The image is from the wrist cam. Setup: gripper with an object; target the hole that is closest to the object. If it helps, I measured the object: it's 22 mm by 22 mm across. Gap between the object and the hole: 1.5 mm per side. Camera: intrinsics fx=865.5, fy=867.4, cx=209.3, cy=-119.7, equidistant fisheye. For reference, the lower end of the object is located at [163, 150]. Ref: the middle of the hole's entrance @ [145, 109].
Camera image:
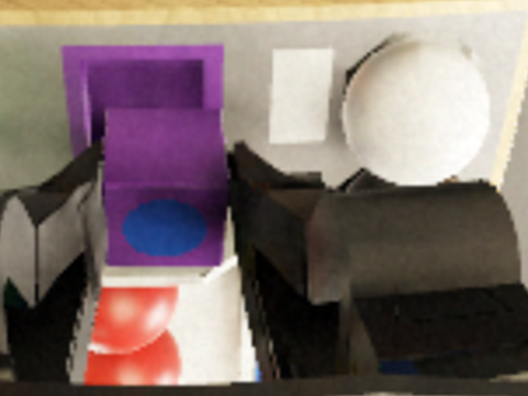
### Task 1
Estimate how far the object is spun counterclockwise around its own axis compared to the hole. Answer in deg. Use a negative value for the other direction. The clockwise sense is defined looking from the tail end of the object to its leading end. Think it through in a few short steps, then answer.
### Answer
Across its leading end, its midline runs from [107, 149] to [219, 150]
Matched to the hole, that would run from [107, 150] to [219, 149]
So it's rolled about 1° clockwise
=> -1

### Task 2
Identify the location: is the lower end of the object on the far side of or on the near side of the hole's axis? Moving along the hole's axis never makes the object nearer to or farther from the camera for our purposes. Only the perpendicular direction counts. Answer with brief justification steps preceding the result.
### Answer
Leading end at [163, 150], hole at [145, 109]
Gap along the axis ≈ 9.6 mm
Pushed straight in, it lands at [163, 120]
Its miss has a component of 10.5 px to the far side
Scale that way ≈ 3.77 px/mm
Offset = 10.5 / 3.77 = 2.8 mm
=> far side

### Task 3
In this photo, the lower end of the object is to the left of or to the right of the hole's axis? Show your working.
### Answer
Leading end at [163, 150], hole at [145, 109]
Gap along the axis ≈ 9.6 mm
Pushed straight in, it lands at [163, 120]
Its miss has a component of 18.5 px right
Scale that way ≈ 4.86 px/mm
Offset = 18.5 / 4.86 = 3.8 mm
=> right

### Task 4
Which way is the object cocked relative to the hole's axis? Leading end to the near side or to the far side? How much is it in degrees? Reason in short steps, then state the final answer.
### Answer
If it were straight, the object would be seen about 41° from end-on
It's seen about 41° from end-on
Its tail end leans 41 - 41 = 0°
=> 0°
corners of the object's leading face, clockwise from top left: [106, 106], [221, 107], [216, 190], [109, 189]
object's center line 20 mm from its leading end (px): [164, 221]
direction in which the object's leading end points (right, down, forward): [-0.05, -0.39, 0.92]
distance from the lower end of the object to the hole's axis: 4.7 mm
